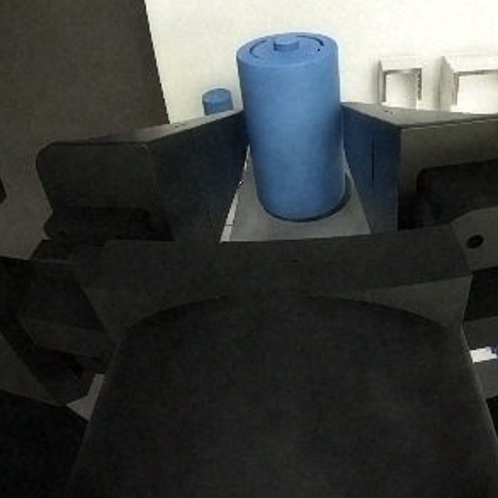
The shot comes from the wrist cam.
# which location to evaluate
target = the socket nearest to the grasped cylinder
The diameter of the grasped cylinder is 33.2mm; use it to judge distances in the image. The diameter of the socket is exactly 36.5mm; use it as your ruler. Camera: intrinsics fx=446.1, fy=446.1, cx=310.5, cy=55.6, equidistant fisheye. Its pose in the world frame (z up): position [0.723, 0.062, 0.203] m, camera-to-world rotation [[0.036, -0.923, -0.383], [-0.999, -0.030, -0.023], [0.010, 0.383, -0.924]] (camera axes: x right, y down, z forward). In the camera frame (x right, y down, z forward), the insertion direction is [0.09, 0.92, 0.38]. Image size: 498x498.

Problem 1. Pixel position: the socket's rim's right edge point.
(352, 183)

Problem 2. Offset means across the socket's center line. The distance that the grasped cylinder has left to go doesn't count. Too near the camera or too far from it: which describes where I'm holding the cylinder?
Too near the camera.

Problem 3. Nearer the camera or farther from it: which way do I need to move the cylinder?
Farther from it.

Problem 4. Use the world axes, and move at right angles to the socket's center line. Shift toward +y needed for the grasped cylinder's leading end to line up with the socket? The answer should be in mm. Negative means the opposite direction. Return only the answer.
-1

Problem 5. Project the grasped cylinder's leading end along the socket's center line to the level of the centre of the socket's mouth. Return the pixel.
(301, 195)

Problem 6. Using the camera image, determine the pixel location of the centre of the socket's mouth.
(305, 189)

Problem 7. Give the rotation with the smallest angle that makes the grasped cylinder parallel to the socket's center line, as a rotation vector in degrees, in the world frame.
[0, -3, 1]

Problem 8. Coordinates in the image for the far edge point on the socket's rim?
(301, 162)

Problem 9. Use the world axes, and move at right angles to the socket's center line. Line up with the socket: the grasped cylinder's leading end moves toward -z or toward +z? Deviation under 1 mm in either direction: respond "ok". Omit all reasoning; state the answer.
-z

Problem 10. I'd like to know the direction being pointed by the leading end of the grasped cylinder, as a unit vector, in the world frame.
[-0.99, -0.11, 0.05]

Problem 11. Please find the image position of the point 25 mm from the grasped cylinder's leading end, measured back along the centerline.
(295, 135)

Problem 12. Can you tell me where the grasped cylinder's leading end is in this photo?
(301, 192)

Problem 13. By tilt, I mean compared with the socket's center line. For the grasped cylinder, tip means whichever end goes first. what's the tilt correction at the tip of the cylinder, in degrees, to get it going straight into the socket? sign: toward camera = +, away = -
-2.7°

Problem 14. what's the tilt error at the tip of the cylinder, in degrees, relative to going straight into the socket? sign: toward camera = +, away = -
+2.7°

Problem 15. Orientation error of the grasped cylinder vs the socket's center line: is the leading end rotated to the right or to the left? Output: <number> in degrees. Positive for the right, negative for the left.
-1.4

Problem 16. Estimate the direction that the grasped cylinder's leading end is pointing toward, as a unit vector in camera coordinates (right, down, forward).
[0.07, 0.94, 0.34]

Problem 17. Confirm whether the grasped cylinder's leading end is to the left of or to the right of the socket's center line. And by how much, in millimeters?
2 mm left

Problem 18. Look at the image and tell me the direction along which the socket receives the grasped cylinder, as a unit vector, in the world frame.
[-0.99, -0.13, 0.00]
